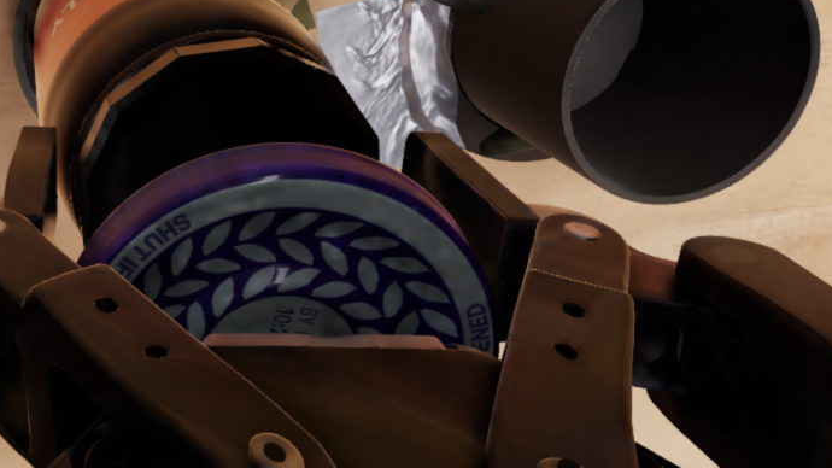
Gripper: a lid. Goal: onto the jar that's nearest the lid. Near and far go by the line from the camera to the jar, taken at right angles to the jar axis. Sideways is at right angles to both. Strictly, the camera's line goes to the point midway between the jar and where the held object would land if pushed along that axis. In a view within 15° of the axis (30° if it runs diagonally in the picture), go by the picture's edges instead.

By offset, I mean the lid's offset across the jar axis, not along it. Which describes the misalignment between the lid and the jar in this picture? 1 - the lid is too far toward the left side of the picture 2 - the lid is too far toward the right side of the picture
1
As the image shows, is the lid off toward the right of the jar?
No
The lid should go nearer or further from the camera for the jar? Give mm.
Nearer, 8.0 mm.
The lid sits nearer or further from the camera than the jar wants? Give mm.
Further, 8.0 mm.
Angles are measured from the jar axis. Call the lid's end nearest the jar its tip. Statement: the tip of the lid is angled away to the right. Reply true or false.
true
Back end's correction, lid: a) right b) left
a
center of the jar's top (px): (233, 197)
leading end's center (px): (269, 334)
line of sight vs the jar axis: 30°
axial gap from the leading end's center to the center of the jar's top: 28.6 mm
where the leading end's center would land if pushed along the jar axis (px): (224, 244)
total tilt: 6°
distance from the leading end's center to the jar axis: 9.9 mm
